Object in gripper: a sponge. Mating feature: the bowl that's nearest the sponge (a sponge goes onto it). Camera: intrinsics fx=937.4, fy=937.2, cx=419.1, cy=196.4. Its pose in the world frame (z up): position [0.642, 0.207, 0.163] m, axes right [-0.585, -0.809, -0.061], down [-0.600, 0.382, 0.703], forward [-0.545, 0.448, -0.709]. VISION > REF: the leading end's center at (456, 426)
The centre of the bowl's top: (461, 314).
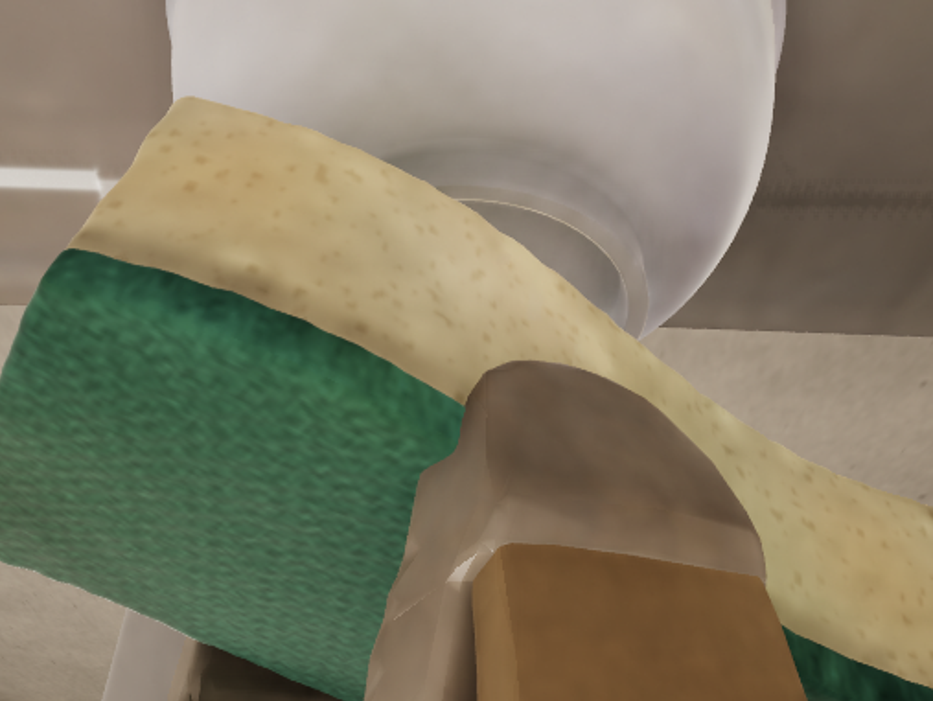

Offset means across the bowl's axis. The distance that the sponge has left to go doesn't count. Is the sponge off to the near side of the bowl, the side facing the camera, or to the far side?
near
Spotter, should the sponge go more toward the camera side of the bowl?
No
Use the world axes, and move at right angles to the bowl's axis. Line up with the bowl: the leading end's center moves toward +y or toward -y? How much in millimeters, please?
+y, 2 mm
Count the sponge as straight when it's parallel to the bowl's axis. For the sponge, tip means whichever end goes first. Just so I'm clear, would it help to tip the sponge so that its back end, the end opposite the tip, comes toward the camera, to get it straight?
No
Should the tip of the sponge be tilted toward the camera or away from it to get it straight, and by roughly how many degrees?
Toward the camera, 1.5°
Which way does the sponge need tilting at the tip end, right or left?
Left
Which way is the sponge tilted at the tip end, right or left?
Right
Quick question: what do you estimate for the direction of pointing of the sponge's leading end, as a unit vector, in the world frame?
[-0.11, -0.11, -0.99]
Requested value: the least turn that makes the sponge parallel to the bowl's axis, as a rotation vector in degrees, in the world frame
[6, -6, 0]
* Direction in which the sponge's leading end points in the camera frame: [0.22, -0.67, 0.71]
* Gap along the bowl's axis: 23 mm
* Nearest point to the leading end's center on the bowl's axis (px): (457, 442)
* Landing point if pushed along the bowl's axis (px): (461, 297)
